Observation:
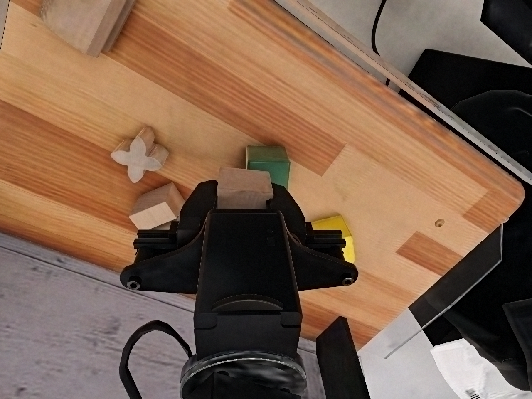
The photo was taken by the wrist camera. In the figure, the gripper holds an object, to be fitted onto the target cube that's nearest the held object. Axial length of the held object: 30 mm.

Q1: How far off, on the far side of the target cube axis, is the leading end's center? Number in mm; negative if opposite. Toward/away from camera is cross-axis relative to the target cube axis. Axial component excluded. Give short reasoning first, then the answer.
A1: Leading end at [242, 189], target cube at [267, 180]
Gap along the axis ≈ 17.9 mm
Pushed straight on, it lands at [241, 177]
Its miss has a component of 6.4 px closer to the camera
Scale that way ≈ 1.33 px/mm
Offset = 6.4 / 1.33 = 4.8 mm
Final answer: -4.8
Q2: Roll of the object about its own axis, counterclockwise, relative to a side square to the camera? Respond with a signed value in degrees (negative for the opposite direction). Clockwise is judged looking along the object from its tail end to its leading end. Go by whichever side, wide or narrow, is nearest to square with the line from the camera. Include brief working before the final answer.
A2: Across its leading end, its midline runs from [218, 187] to [265, 192]
Square to the camera, that would run from [218, 190] to [265, 189]
So it's rolled about 8° clockwise
Final answer: -8
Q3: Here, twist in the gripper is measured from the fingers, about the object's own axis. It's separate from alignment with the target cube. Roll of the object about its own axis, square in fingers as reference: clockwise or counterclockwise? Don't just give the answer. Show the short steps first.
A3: Across its leading end, its midline runs from [218, 187] to [265, 192]
Square in the fingers, that would run from [218, 189] to [265, 190]
So it's rolled about 5° clockwise
Final answer: clockwise
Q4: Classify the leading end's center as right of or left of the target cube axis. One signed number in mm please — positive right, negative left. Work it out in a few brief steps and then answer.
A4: Leading end at [242, 189], target cube at [267, 180]
Gap along the axis ≈ 17.9 mm
Pushed straight on, it lands at [241, 177]
Its miss has a component of 25.6 px left
Scale that way ≈ 1.48 px/mm
Offset = 25.6 / 1.48 = 17.3 mm
Final answer: -17.3
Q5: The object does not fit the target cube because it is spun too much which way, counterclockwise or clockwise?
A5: clockwise
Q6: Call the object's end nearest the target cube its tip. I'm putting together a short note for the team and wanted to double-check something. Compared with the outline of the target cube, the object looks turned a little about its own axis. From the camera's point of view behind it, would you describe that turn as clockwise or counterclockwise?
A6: Clockwise
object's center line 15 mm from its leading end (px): [242, 201]
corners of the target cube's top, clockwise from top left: [247, 160], [291, 161], [286, 199], [246, 198]
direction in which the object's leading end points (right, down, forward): [-0.08, -0.48, 0.87]
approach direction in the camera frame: [-0.08, -0.50, 0.86]
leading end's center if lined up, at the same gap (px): [270, 193]
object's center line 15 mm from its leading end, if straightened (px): [242, 202]
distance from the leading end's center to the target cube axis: 17.9 mm
